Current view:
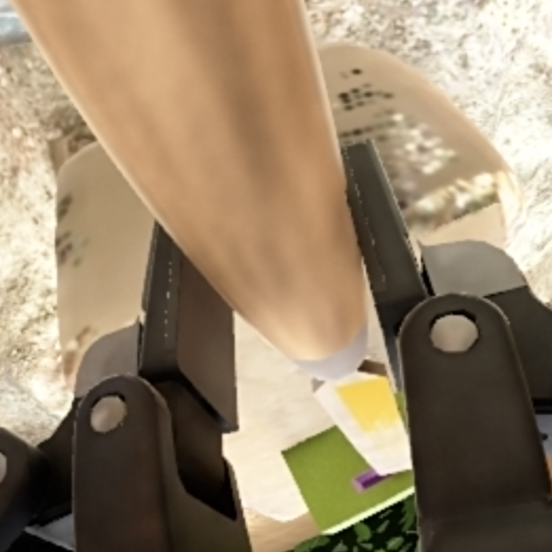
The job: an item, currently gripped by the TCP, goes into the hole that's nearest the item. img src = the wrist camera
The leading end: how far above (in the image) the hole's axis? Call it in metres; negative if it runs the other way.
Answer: 0.0037
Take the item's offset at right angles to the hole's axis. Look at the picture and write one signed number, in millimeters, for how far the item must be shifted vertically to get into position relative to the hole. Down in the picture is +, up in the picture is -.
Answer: +3.7 mm
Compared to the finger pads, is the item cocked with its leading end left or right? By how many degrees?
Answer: 1 deg right
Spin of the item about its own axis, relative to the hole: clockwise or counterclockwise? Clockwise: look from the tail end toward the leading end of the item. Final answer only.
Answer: clockwise
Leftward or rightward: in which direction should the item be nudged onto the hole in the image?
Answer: Leftward
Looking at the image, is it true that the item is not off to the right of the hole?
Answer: No
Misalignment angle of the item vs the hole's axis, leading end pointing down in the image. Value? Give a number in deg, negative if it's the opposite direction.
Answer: 1
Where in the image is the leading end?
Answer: [396, 468]
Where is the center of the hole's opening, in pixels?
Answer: [376, 475]
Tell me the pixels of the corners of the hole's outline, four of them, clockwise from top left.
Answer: [354, 478], [391, 459], [398, 471], [360, 490]
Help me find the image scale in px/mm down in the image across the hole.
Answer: 1.6
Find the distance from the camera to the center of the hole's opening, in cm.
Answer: 30.5 cm
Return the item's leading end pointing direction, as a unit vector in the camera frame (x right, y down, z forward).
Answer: [0.18, 0.59, 0.79]
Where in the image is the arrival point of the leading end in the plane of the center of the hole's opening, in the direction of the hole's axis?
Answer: [396, 468]
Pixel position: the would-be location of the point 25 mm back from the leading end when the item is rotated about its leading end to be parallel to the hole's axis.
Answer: [394, 462]
